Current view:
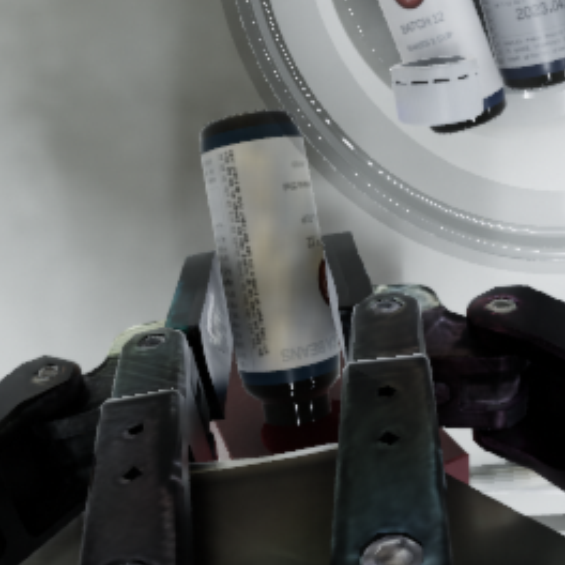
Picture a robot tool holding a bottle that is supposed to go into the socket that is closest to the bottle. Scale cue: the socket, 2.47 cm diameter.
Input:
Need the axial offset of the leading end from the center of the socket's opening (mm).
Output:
4.7 mm
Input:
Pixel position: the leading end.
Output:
(298, 414)
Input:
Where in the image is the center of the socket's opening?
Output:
(311, 427)
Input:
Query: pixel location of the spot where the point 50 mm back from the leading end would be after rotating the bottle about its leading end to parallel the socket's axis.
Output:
(261, 216)
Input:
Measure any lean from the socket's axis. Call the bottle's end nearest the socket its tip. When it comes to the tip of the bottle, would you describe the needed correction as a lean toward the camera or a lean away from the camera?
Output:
Away
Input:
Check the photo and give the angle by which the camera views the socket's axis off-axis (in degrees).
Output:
54 deg
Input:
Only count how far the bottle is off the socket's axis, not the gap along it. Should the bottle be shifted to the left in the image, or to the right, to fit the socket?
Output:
It should be shifted to the right.
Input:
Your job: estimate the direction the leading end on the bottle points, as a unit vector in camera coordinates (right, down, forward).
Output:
[0.17, 0.98, -0.03]
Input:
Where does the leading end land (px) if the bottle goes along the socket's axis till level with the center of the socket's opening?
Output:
(300, 430)
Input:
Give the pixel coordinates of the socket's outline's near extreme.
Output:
(317, 458)
